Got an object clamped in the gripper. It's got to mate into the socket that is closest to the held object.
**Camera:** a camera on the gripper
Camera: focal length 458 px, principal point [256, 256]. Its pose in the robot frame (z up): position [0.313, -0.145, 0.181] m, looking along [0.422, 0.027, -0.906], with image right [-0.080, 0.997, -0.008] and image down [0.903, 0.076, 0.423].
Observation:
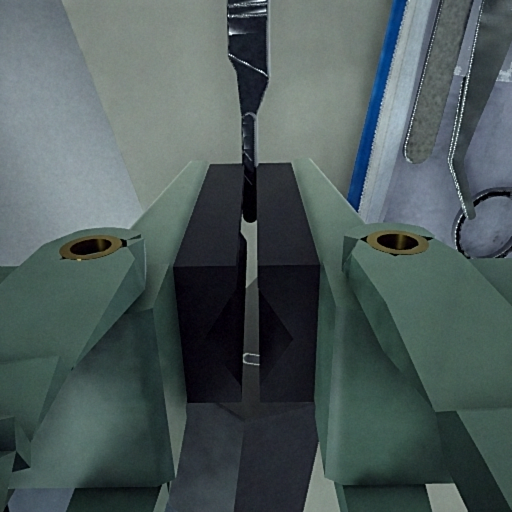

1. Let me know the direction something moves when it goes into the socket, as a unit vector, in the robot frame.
[1.00, -0.02, 0.00]
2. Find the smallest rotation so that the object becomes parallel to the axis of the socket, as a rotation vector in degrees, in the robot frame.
[0, 15, -7]
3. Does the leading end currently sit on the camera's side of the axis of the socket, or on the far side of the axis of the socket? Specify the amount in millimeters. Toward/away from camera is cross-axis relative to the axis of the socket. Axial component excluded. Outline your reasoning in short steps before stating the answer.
Leading end at [250, 222], socket at [254, 359]
Gap along the axis ≈ 34.4 mm
Pushed straight in, it lands at [237, 351]
Its miss has a component of 5.7 px away from the camera
Scale that way ≈ 2.51 px/mm
Offset = 5.7 / 2.51 = 2.3 mm
Answer: far side, 2.3 mm
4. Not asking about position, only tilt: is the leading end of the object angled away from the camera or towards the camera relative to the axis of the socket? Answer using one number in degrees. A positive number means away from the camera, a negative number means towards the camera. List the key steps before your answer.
If it were straight, the object would be seen about 69° from end-on
It's seen about 84° from end-on
Its back end leans 84 - 69 = 15° away from the camera, so its leading end points towards the camera
Answer: -15
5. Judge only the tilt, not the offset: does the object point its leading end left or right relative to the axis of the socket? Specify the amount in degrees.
right, 7°
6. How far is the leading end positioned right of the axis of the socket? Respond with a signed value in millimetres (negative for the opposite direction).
-4.6
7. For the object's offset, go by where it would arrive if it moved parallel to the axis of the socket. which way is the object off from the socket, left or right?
left
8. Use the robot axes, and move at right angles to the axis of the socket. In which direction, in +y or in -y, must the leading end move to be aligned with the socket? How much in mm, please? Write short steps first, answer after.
Move right ≈ 4.6 mm, along [0.02, 1.00, 0.04]
Move away from the camera ≈ -2.3 mm, along [0.00, 0.04, -1.00]
y: 4.6 × 1.0 + -2.3 × 0.04 = 4.5 mm
Answer: +y, 4.5 mm
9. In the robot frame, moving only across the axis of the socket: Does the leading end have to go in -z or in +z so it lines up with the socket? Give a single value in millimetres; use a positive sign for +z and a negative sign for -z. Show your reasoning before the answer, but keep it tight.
Move right ≈ 4.6 mm, along [0.02, 1.00, 0.04]
Move away from the camera ≈ -2.3 mm, along [0.00, 0.04, -1.00]
z: 4.6 × 0.04 + -2.3 × -1.0 = 2.5 mm
Answer: 2.5
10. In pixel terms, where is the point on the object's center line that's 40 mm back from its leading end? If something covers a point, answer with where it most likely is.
[248, 25]
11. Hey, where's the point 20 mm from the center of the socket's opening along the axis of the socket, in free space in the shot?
[264, 288]
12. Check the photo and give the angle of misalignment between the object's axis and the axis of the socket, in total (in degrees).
16°
